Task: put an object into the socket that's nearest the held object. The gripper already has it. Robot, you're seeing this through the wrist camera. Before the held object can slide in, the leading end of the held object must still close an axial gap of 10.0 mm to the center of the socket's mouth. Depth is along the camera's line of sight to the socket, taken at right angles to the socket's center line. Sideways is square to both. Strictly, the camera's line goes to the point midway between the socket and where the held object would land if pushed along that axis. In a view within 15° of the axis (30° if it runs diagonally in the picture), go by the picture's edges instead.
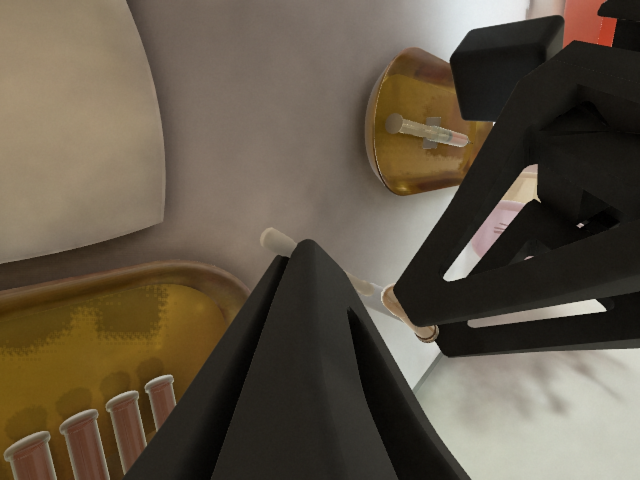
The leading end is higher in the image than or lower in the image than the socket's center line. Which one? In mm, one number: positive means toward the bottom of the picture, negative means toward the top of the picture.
4

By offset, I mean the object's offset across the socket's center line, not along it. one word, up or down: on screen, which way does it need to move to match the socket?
up

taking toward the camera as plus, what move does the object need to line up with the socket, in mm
+2 mm

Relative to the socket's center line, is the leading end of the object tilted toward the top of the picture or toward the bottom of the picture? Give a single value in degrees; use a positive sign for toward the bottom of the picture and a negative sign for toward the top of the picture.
-4.5

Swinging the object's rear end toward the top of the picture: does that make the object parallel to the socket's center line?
yes

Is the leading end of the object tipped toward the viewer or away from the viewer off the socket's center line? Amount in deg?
away, 13.5°

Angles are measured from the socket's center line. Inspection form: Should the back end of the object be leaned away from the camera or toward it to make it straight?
The back end should be leaned 13.5° away from the camera.

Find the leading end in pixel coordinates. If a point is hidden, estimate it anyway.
(368,289)

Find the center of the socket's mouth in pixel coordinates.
(394,296)

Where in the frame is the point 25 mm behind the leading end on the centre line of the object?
(333,271)

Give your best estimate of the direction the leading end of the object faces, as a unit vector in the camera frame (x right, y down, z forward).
[0.48, 0.32, 0.82]

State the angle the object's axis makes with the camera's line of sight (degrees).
22.0°

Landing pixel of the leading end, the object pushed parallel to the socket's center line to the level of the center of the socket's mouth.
(381,301)

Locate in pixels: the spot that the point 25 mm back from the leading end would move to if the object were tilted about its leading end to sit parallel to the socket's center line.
(324,252)

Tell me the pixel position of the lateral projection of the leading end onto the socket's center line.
(381,283)

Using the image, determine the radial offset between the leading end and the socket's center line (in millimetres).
5 mm
